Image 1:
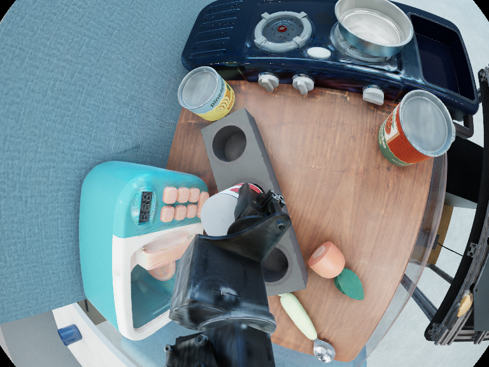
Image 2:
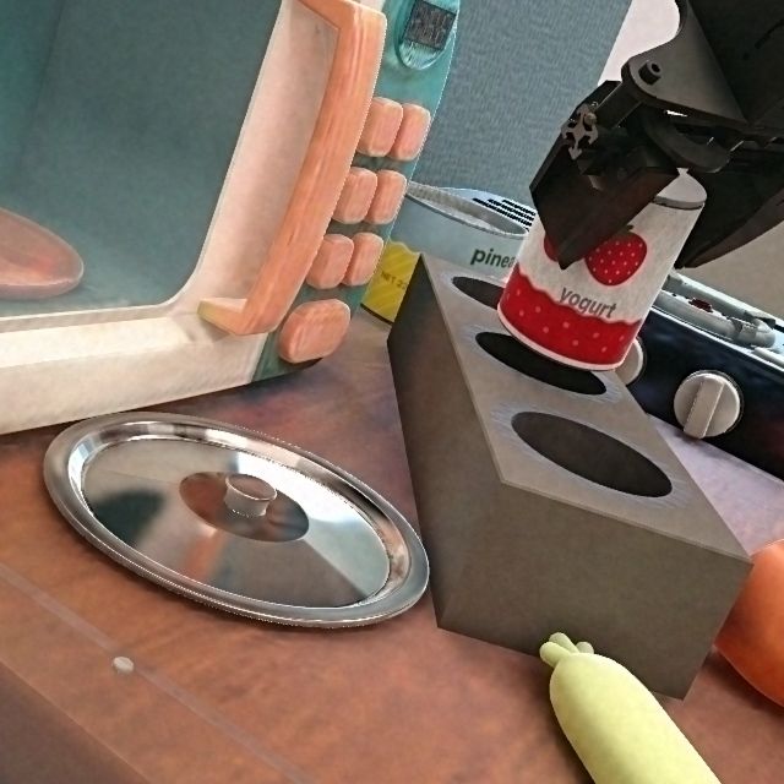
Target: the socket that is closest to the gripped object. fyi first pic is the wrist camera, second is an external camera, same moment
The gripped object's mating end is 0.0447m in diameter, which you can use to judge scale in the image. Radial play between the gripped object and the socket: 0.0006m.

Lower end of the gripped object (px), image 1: (246, 202)
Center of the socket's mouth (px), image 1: (248, 202)
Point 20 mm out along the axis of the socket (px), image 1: (241, 203)
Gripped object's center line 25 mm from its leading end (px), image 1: (238, 209)
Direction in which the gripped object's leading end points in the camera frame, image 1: [0.32, -0.16, 0.94]
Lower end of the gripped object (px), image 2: (559, 334)
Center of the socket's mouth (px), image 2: (540, 362)
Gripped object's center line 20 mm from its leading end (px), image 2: (584, 281)
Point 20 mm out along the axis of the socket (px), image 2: (564, 306)
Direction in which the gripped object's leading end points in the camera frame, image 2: [-0.32, 0.81, 0.49]
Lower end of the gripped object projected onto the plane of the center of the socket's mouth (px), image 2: (546, 364)
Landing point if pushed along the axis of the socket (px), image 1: (249, 202)
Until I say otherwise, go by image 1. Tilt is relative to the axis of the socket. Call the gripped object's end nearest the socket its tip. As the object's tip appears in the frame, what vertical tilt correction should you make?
Tip tilted down
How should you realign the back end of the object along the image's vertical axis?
Tilt it up
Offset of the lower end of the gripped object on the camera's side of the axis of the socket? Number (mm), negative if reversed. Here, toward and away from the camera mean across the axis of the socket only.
+2
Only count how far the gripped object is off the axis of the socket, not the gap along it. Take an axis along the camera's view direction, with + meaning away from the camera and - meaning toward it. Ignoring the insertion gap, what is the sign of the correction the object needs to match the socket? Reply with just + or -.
+
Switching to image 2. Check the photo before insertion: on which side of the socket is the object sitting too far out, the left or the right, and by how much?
The right, 2 mm
